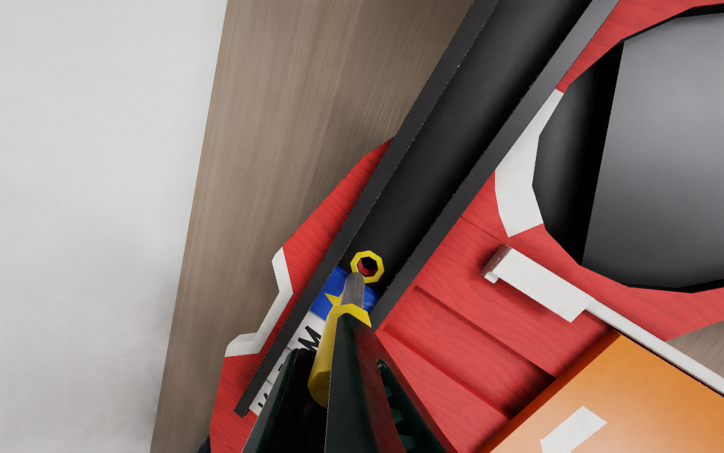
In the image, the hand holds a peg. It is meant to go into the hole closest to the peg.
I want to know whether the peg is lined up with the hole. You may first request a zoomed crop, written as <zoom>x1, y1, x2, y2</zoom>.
<zoom>310, 240, 410, 340</zoom>
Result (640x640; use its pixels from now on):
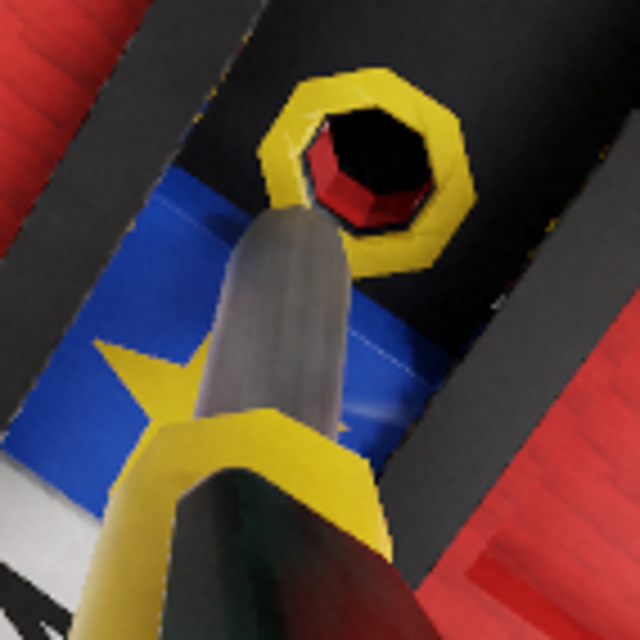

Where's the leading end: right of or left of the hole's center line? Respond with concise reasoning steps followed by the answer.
Leading end at x=294, y=243, hole at x=365, y=174
Gap along the axis ≈ 10.0 mm
Pushed straight in, it lands at x=322, y=200
Its miss has a component of 43.1 px left
Scale that way ≈ 11.25 px/mm
Offset = 43.1 / 11.25 = 3.8 mm
Answer: left

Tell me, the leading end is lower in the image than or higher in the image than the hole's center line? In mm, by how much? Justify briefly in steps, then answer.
Leading end at x=294, y=243, hole at x=365, y=174
Gap along the axis ≈ 10.0 mm
Pushed straight in, it lands at x=322, y=200
Its miss has a component of 28.8 px down in the image
Scale that way ≈ 11.07 px/mm
Offset = 28.8 / 11.07 = 2.6 mm
Answer: 2.6 mm lower

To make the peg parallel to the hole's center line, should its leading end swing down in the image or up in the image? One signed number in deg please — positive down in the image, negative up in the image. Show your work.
Leading end at x=294, y=243
20 mm back along its center line: x=268, y=409
If it were straight, that would be at x=220, y=357
The difference has a component of 52.1 px down in the image
At about 14.1 px/mm, that's 52.1 / 14.1 = 3.7 mm
Its back end leans asin(3.7 / 20) = 11° that way, so its leading end points up in the image
Answer: +11

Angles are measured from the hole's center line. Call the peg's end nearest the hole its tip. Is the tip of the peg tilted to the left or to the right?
The tip is tilted to the left.

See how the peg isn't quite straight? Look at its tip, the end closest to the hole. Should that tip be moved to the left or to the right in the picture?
Right

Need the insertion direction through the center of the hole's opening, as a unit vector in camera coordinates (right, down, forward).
[0.22, -0.15, 0.96]

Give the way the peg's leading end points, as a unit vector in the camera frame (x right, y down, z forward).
[0.06, -0.33, 0.94]

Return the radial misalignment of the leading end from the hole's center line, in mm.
4.6
